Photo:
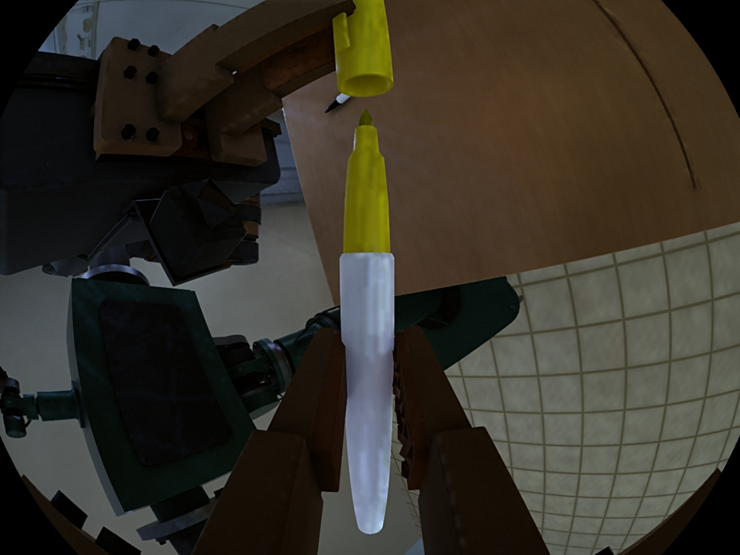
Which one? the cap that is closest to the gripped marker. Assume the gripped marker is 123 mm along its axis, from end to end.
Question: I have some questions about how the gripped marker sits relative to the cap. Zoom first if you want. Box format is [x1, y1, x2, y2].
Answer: [250, 10, 450, 210]
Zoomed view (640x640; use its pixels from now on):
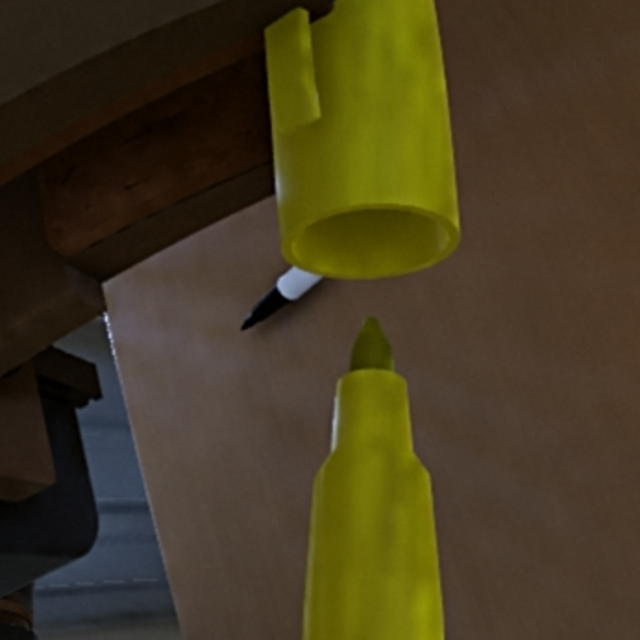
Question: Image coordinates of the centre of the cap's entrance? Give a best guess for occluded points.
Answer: [370, 244]
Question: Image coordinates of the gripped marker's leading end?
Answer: [371, 320]
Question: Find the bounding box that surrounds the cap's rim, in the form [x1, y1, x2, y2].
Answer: [291, 208, 448, 275]
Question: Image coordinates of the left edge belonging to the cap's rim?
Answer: [291, 251]
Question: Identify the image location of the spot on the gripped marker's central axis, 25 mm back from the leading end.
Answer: [373, 624]
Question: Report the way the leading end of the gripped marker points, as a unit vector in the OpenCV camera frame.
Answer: [-0.01, -1.00, -0.04]
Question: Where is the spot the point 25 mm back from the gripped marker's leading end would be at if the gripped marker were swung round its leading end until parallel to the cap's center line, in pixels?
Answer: [394, 631]
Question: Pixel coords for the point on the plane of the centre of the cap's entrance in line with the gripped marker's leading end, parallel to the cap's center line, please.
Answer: [367, 267]
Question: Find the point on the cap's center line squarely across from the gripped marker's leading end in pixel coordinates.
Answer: [374, 299]
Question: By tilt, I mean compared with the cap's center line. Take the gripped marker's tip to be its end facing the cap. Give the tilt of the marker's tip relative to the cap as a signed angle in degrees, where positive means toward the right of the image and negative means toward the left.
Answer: +3.3°
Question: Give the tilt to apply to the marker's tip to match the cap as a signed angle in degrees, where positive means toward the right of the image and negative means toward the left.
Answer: -3.3°
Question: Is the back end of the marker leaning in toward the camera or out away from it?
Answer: toward
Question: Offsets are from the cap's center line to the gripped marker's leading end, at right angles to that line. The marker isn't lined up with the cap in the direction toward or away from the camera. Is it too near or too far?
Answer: Too far
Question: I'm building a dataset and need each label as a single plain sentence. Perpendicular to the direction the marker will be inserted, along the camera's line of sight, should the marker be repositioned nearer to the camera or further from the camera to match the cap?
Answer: It should be repositioned nearer to the camera.
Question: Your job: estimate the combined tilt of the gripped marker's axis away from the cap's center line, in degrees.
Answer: 10.9°
